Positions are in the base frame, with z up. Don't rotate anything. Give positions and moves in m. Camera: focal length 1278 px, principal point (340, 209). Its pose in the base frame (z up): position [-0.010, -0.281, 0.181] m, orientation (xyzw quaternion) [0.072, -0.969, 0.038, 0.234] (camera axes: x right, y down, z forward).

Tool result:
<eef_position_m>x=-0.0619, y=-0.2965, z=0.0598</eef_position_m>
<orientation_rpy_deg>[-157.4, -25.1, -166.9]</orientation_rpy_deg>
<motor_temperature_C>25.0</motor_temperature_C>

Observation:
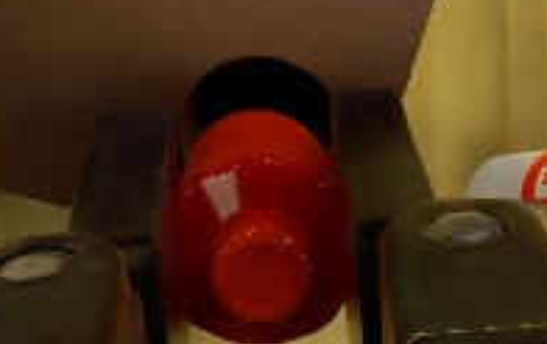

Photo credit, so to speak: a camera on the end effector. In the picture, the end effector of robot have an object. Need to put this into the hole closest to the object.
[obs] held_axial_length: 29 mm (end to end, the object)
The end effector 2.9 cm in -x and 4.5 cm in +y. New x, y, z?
x=-0.0909, y=-0.2515, z=0.0598
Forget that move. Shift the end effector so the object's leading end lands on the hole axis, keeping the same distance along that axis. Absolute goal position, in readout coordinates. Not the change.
x=-0.0610, y=-0.2998, z=0.0613
